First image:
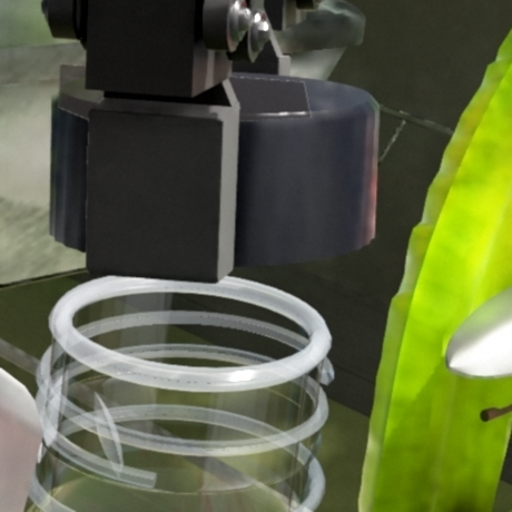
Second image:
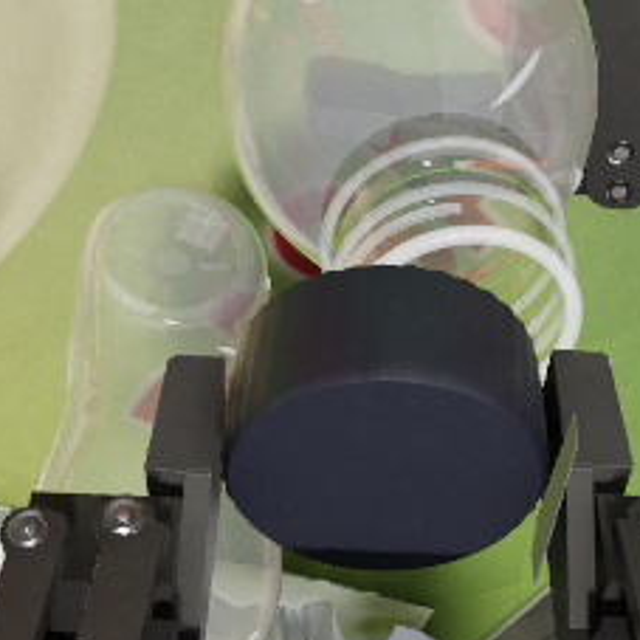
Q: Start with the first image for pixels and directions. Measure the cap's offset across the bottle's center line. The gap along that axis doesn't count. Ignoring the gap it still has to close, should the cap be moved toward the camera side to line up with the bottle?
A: Yes
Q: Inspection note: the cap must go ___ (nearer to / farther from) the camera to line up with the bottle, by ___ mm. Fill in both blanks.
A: Nearer to, 11 mm
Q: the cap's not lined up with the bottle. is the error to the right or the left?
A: to the right
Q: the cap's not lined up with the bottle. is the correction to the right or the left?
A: to the left
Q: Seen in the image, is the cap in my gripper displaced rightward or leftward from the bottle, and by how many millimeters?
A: Rightward, 1 mm
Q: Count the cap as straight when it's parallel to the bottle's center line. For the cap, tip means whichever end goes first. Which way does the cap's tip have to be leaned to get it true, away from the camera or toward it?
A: Away
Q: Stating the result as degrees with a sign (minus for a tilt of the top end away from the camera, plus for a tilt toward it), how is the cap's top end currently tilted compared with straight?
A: -6°
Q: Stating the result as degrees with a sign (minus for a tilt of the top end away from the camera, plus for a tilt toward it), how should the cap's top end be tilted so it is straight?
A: +6°
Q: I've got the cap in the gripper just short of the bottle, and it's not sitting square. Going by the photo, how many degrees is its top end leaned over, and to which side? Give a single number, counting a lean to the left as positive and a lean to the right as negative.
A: 5°
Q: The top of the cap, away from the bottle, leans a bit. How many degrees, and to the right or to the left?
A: 5° to the left
